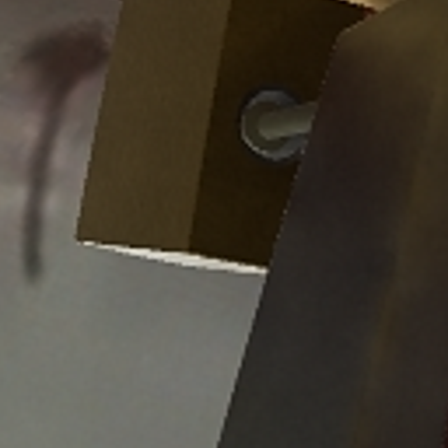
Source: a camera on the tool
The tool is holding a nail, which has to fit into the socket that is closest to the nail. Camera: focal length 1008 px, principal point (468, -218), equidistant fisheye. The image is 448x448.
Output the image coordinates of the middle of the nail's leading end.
(264, 127)
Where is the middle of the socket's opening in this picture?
(274, 125)
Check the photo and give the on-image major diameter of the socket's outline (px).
69 px
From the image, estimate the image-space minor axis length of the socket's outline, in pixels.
61 px
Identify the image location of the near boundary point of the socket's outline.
(243, 130)
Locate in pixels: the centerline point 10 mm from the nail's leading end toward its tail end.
(304, 117)
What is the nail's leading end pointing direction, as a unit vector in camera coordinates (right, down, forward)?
[-0.60, 0.38, 0.71]
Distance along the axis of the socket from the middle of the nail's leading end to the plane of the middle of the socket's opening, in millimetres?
16.2 mm
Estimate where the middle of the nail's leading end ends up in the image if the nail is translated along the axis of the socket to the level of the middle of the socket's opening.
(208, 136)
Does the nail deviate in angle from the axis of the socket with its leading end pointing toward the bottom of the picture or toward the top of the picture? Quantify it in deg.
Down, 1 degree
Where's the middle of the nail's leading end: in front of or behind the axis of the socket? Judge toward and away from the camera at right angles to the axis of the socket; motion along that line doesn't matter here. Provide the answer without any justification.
In front
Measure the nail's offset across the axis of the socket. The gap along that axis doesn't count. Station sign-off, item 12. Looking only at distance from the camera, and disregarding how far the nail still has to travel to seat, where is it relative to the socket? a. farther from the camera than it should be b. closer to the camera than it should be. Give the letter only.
b
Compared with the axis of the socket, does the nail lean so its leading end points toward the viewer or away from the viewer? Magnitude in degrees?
0 degrees
